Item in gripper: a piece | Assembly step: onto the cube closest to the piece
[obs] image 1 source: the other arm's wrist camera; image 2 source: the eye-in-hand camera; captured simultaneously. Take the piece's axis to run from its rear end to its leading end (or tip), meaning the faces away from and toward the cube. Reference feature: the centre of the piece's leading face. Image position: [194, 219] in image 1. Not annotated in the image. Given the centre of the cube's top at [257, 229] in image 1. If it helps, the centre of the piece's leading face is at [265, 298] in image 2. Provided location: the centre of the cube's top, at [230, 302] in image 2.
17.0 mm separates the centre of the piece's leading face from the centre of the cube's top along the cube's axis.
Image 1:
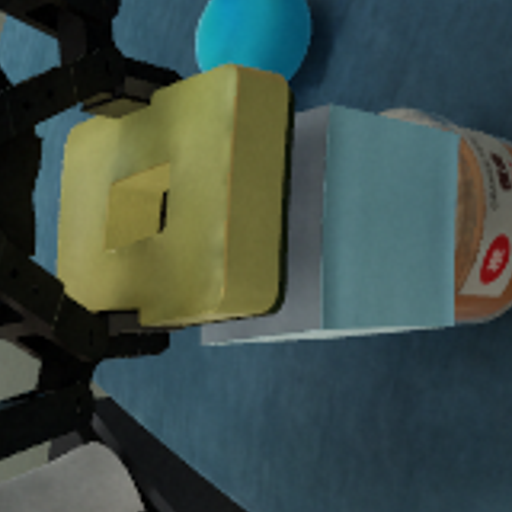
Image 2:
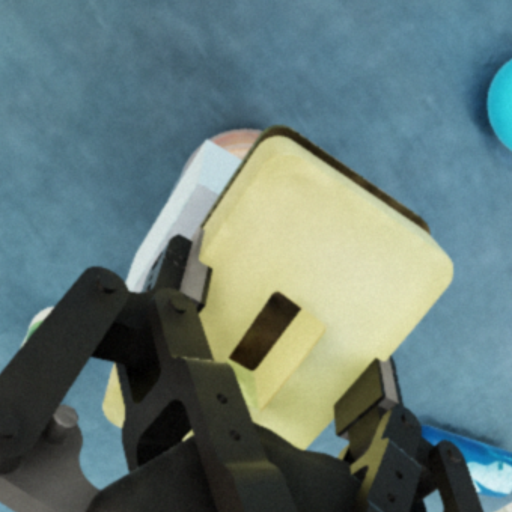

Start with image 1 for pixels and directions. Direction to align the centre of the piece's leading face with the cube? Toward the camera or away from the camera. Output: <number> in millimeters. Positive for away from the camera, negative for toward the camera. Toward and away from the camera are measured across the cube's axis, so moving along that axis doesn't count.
-16.2

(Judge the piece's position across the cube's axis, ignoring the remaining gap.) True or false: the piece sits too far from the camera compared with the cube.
True
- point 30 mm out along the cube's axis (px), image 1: [189, 225]
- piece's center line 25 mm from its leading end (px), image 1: [136, 215]
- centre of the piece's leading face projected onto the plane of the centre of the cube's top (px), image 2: [263, 277]
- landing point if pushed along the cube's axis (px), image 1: [231, 221]

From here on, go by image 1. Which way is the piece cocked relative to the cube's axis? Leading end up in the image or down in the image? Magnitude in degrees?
0°
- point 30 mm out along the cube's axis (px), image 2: [231, 345]

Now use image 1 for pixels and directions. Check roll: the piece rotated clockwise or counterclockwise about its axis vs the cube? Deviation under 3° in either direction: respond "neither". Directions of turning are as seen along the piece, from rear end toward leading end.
neither
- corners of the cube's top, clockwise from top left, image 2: [198, 181], [358, 274], [258, 401], [108, 326]
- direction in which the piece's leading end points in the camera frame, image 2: [-0.03, -0.33, 0.94]
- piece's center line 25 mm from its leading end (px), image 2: [270, 337]
